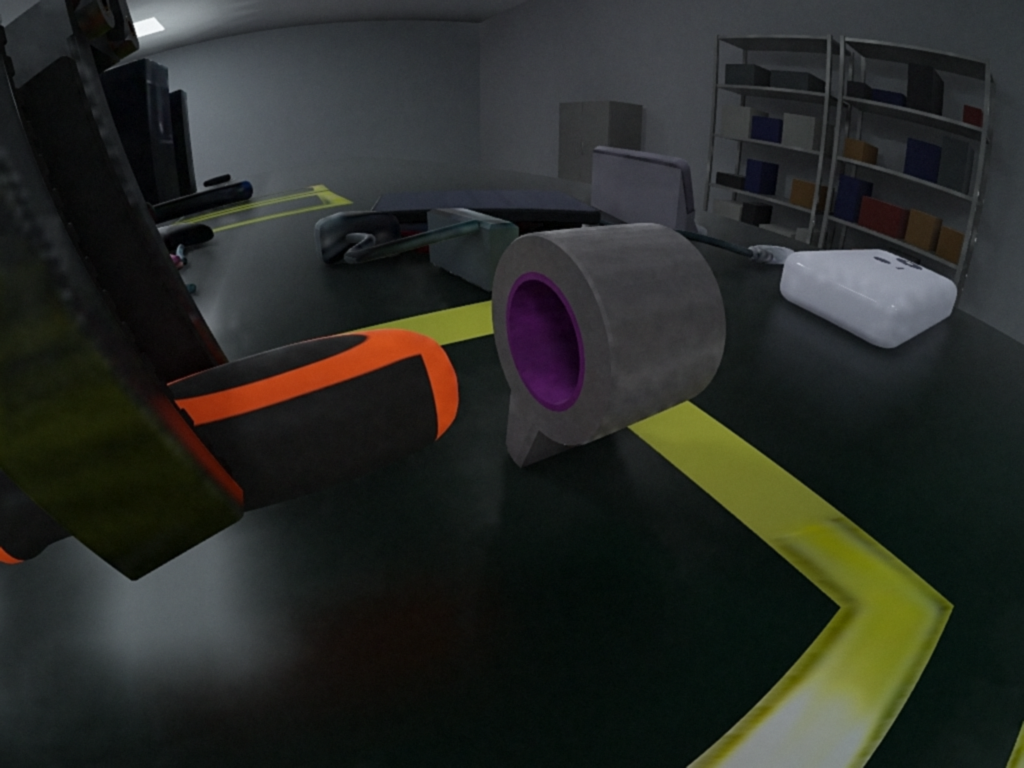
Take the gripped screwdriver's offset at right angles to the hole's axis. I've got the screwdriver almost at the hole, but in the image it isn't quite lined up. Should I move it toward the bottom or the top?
top

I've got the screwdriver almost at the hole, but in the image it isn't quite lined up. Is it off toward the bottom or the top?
bottom

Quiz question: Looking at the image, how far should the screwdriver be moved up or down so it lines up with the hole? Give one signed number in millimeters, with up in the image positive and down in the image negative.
+2 mm
